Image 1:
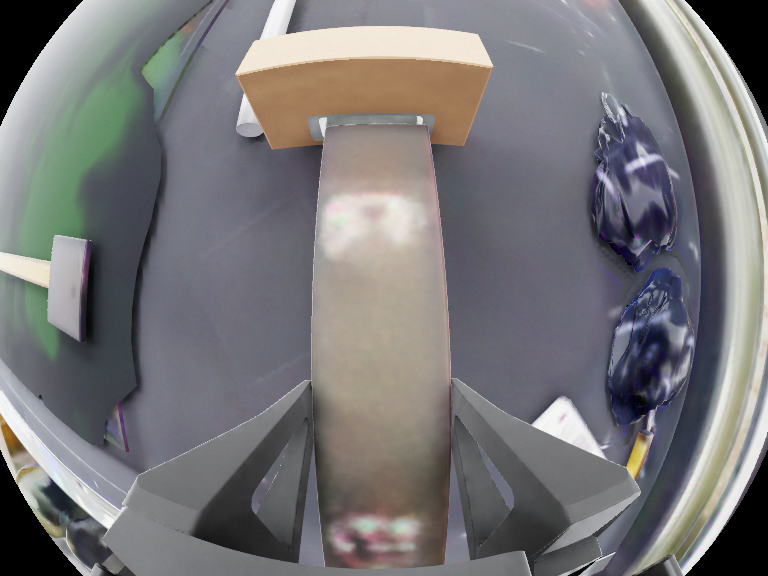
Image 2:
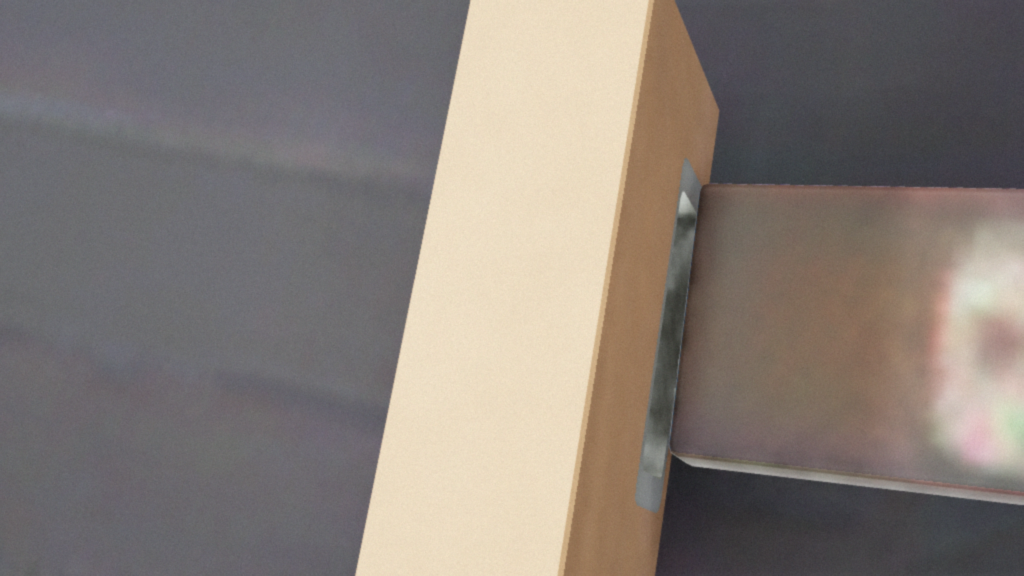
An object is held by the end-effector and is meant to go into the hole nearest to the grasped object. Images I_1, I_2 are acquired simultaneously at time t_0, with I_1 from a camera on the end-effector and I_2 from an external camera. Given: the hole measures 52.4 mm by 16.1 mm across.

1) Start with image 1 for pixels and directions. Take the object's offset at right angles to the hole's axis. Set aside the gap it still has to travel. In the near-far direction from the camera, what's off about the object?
It's too far from the camera.

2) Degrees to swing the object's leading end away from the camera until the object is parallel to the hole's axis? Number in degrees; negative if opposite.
-1

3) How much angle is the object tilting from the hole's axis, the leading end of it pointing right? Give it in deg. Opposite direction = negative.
-1

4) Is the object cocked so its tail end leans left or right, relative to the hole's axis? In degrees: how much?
Right, 1 degree

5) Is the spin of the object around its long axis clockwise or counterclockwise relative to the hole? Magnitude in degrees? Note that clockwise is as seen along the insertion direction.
0 degrees
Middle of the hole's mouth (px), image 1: (370, 126)
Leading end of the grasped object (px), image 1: (376, 132)
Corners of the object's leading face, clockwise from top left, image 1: (325, 124), (427, 123), (424, 142), (329, 143)
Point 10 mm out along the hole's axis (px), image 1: (370, 140)
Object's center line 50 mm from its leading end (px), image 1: (377, 214)
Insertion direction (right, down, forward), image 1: [-0.01, -0.98, 0.21]
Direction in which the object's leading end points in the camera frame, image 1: [-0.02, -0.97, 0.23]
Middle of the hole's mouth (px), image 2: (671, 334)
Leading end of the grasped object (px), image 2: (689, 322)
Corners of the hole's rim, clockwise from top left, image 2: (682, 187), (698, 216), (661, 480), (641, 469)
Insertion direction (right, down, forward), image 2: [-0.92, -0.07, 0.37]
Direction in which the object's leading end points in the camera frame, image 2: [-0.92, -0.06, 0.39]
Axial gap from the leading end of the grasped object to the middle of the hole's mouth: 2.6 mm
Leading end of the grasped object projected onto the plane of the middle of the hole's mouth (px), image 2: (676, 321)
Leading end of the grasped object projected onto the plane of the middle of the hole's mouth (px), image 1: (376, 128)
